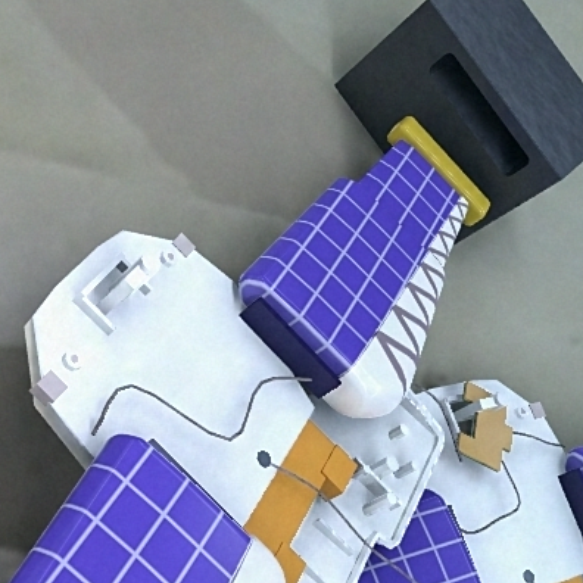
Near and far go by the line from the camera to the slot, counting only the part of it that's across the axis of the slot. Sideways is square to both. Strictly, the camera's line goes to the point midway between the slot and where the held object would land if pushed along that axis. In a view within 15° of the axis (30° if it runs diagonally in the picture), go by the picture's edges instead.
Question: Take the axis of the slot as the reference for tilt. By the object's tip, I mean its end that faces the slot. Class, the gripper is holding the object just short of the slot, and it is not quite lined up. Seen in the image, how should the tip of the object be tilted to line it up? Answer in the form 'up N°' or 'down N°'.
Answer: down 10°
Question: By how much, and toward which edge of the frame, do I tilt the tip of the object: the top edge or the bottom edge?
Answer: 10° toward the bottom edge
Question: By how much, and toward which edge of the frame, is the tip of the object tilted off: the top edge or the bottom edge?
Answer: 10° toward the top edge
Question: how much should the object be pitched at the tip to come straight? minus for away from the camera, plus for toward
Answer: +12°
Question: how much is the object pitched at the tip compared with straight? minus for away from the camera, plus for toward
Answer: -12°
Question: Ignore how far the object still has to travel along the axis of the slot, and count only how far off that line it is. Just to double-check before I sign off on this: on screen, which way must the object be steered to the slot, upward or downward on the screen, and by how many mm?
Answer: Upward, 6 mm
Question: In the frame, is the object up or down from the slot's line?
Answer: It's down from the line in the frame.
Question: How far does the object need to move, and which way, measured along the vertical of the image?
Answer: 6 mm toward the top
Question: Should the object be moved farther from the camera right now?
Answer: No
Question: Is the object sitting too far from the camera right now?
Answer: Yes
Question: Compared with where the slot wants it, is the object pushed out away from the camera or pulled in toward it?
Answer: Pushed out
